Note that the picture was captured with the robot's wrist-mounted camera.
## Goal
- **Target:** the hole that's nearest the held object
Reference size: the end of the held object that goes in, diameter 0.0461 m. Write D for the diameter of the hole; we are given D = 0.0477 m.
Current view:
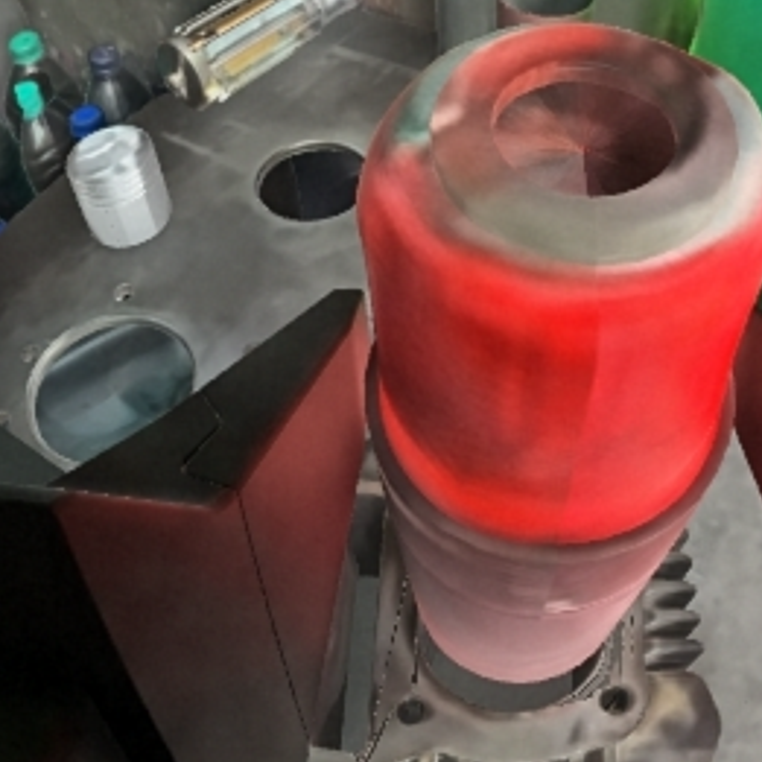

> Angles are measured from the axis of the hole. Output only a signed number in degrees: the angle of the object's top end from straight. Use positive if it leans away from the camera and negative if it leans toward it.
-4
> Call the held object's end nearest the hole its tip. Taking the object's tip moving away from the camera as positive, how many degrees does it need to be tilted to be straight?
-4°
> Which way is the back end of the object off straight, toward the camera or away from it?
Toward the camera, by 4°.
